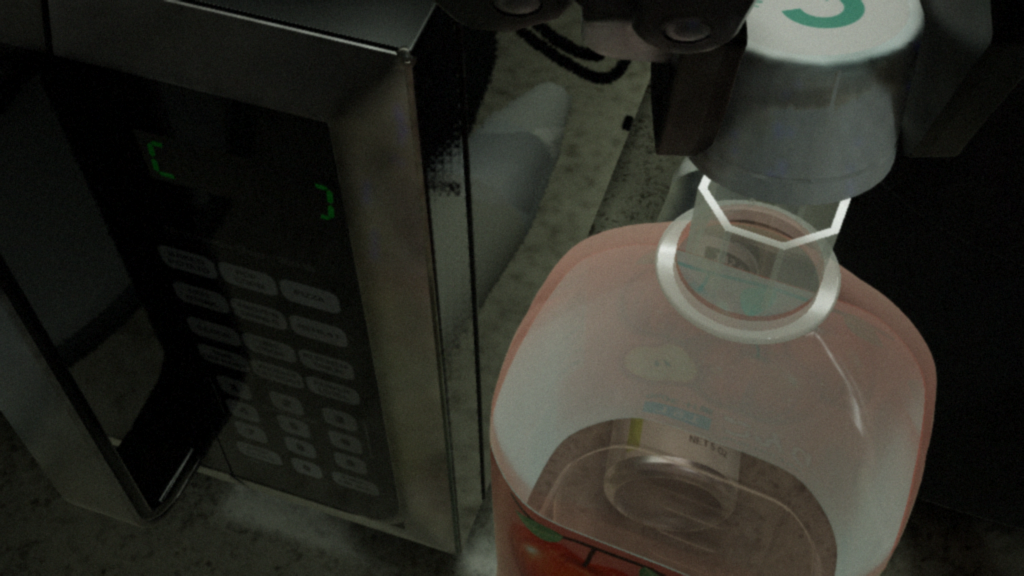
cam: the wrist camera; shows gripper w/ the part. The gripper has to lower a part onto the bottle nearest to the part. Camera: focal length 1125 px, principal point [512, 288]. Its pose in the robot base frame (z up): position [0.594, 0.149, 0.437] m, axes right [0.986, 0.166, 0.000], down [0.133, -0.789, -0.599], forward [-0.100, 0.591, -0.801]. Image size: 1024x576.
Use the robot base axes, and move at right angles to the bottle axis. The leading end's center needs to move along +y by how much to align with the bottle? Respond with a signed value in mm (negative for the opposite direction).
6.1

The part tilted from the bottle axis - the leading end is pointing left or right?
Right

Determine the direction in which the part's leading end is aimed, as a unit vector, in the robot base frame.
[0.06, -0.15, -0.99]

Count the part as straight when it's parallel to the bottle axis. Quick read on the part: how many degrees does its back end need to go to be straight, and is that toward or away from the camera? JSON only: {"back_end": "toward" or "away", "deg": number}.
{"back_end": "toward", "deg": 8.0}

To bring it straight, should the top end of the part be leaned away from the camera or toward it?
Lean it 8.0 degrees toward the camera.

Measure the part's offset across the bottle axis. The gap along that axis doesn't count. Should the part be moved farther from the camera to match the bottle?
Yes

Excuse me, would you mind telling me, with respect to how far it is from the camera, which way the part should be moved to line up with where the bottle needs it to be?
Farther from the camera

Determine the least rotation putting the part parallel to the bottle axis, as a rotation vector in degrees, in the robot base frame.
[9, 3, 0]

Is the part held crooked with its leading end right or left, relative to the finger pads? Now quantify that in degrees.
0.0 deg

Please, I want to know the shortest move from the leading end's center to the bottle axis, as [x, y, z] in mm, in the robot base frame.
[1.5, 6.1, 0.0]

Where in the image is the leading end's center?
[786, 141]

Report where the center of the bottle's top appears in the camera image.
[776, 189]

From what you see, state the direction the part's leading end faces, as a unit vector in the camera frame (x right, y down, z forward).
[0.03, 0.72, 0.70]

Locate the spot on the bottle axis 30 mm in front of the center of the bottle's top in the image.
[815, 49]

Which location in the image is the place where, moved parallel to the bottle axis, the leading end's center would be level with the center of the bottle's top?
[765, 216]

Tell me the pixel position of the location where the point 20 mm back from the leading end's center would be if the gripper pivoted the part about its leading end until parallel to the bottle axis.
[815, 37]
